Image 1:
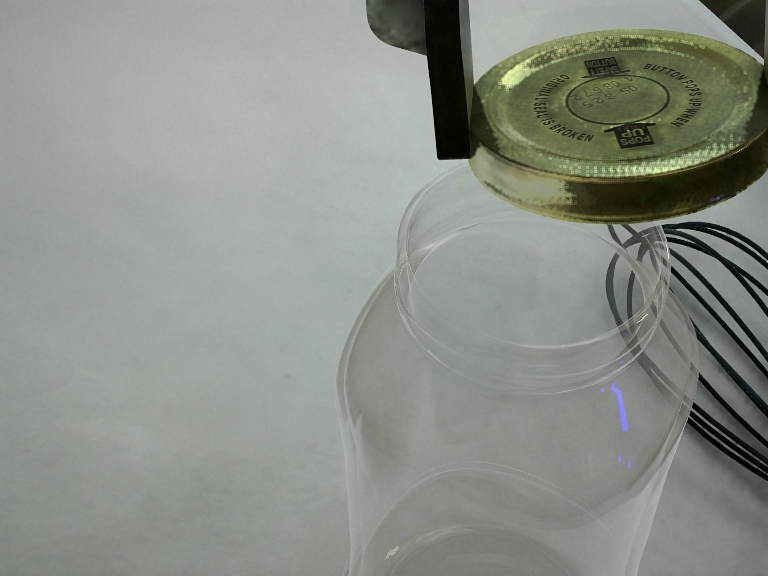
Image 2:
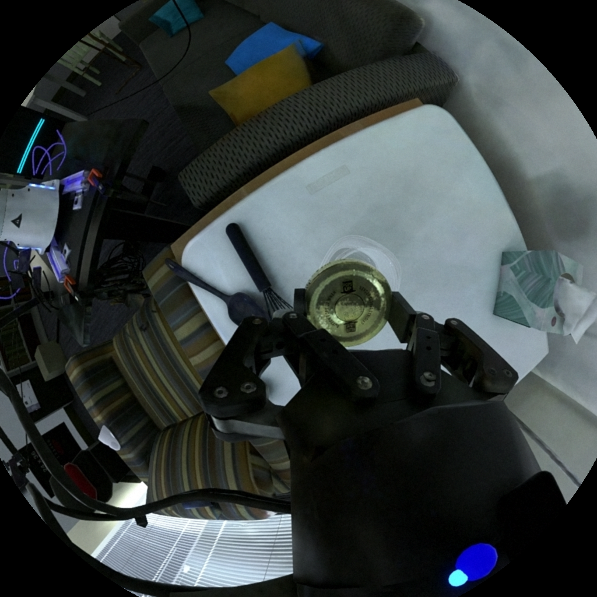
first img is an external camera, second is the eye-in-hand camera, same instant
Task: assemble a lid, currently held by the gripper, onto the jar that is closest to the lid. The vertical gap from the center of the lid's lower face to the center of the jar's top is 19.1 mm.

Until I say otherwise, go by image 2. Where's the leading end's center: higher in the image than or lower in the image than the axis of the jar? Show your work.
Leading end at (346, 302), jar at (365, 283)
Gap along the axis ≈ 19.1 mm
Pushed straight on, it lands at (344, 298)
Its miss has a component of 15.9 px down in the image
Scale that way ≈ 1.23 px/mm
Offset = 15.9 / 1.23 = 12.9 mm
=> Lower
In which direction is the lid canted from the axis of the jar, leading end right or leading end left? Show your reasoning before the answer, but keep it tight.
Leading end at (346, 302)
10 mm back along its center line: (349, 307)
If it were straight, that would be at (347, 304)
The difference has a component of 2.0 px right
At about 1.43 px/mm, that's 2.0 / 1.43 = 1.4 mm
Its tail end leans asin(1.4 / 10) = 8° that way, so its leading end points left
=> Left
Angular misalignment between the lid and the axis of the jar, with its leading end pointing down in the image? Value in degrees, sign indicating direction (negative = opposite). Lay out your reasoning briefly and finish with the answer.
Leading end at (346, 302)
10 mm back along its center line: (349, 307)
If it were straight, that would be at (347, 304)
The difference has a component of 3.3 px down in the image
At about 1.42 px/mm, that's 3.3 / 1.42 = 2.3 mm
Its tail end leans asin(2.3 / 10) = 13° that way, so its leading end points up in the image
=> -13
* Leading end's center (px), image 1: (620, 141)
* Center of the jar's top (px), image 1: (533, 242)
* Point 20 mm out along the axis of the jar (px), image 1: (542, 177)
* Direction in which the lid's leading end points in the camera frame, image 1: [0.12, 0.81, 0.57]
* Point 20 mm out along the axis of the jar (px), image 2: (369, 285)
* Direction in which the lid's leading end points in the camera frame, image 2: [-0.01, -0.37, 0.93]
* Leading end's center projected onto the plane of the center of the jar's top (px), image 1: (609, 203)
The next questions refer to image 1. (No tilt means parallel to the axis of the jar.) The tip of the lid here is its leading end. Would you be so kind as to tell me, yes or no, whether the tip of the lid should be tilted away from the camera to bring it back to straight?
Yes
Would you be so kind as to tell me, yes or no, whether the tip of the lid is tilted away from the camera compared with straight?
No
